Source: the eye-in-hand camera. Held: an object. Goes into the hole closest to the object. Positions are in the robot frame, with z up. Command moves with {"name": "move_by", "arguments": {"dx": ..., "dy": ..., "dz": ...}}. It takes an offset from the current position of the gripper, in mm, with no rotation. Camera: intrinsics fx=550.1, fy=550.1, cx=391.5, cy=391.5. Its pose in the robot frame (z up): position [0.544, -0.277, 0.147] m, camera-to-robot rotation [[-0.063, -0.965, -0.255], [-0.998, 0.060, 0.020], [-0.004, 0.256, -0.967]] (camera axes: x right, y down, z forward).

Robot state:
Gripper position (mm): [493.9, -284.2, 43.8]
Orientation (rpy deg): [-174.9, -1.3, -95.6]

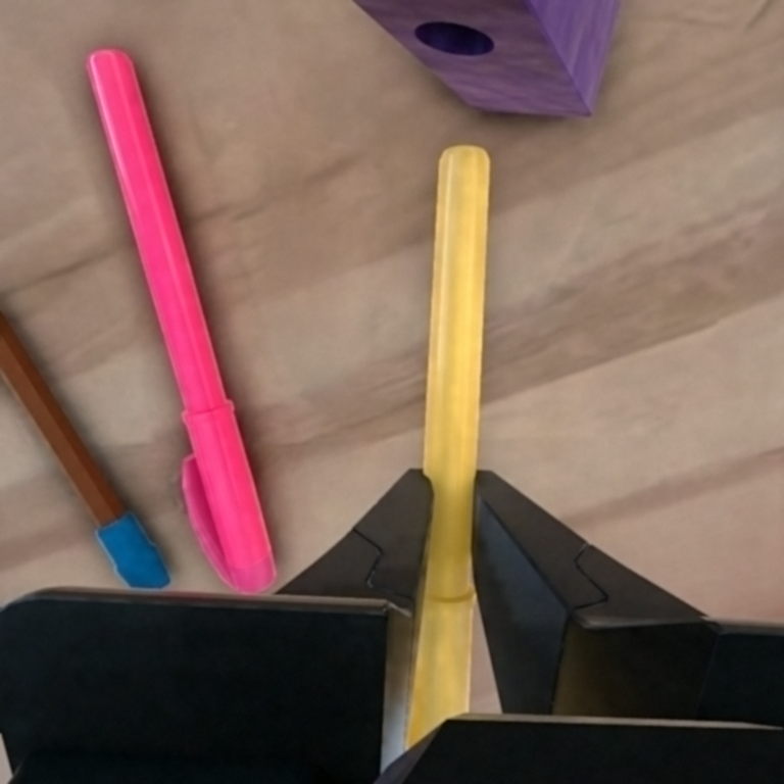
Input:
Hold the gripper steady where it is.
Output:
{"name": "move_by", "arguments": {"dx": 0.0, "dy": 0.0, "dz": 0.0}}
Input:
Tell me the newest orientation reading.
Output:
[-174.9, -1.3, -95.6]
